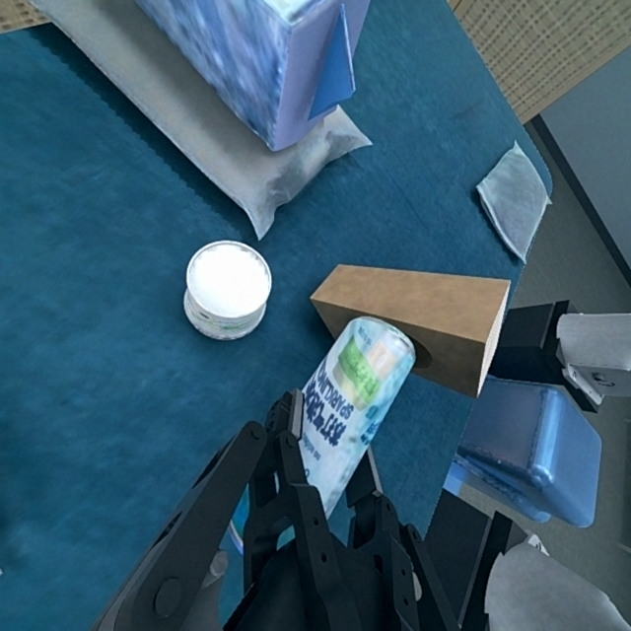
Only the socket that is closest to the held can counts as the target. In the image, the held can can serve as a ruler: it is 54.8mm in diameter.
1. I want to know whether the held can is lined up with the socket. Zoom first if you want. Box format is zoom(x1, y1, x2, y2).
zoom(220, 150, 550, 480)
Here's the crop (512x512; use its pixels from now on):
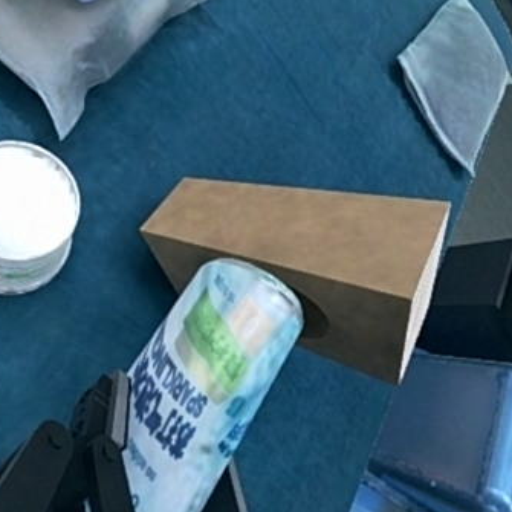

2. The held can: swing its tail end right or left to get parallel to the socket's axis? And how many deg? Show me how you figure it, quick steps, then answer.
Leading end at [254, 288]
50 mm back along its center line: [200, 374]
If it were straight, that would be at [201, 372]
The difference has a component of 0.4 px left
At about 2.32 px/mm, that's 0.4 / 2.32 = 0.2 mm
Its tail end leans asin(0.2 / 50) = 0° that way
=> 0 degrees

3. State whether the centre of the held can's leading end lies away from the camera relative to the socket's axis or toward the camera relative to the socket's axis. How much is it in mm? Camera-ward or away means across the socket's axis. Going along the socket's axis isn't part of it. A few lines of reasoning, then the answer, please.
Leading end at [254, 288], socket at [278, 308]
Gap along the axis ≈ 11.7 mm
Pushed straight in, it lands at [265, 270]
Its miss has a component of 26.0 px toward the camera
Scale that way ≈ 0.88 px/mm
Offset = 26.0 / 0.88 = 29.5 mm
=> 29.5 mm toward

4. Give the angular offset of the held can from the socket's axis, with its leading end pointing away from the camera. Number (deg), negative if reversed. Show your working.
If it were straight, the held can would be seen about 63° from end-on
It's seen about 68° from end-on
Its tail end leans 68 - 63 = 5° away from the camera, so its leading end points toward the camera
=> -5

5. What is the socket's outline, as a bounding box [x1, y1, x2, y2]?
[234, 275, 330, 338]

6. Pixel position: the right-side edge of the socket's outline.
[326, 335]

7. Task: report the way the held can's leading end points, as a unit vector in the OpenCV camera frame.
[0.58, -0.77, 0.28]

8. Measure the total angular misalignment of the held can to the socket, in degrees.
6
